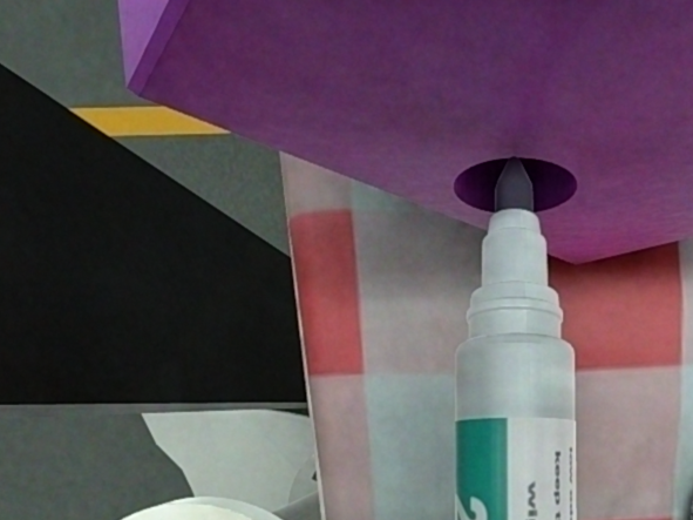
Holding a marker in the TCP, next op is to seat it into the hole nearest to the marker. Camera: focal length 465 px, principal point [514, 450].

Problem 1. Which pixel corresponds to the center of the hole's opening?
[515, 189]
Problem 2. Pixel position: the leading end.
[513, 158]
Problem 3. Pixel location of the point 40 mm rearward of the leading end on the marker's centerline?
[515, 450]
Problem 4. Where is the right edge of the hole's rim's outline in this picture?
[577, 188]
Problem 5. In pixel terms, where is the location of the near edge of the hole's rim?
[515, 157]
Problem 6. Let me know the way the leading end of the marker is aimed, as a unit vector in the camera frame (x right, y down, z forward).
[0.00, -1.00, 0.01]
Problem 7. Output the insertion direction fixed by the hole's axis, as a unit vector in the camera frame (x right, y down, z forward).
[-0.01, -0.99, -0.11]
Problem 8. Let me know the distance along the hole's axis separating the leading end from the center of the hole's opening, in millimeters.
2 mm
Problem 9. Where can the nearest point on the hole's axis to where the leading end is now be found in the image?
[515, 199]
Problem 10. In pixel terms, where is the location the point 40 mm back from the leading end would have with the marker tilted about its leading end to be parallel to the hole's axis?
[517, 449]
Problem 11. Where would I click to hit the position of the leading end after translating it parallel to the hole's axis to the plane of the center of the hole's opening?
[513, 147]
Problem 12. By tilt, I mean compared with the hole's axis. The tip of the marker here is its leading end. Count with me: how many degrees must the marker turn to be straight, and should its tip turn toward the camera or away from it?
7 degrees, toward the camera.
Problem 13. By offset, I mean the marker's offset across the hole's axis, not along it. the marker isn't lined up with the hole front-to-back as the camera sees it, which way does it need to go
back, away from the camera
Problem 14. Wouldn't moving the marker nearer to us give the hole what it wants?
No
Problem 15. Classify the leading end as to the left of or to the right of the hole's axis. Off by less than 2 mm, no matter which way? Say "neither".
neither
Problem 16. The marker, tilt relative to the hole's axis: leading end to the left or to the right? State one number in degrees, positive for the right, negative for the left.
0
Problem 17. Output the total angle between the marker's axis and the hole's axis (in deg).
7°
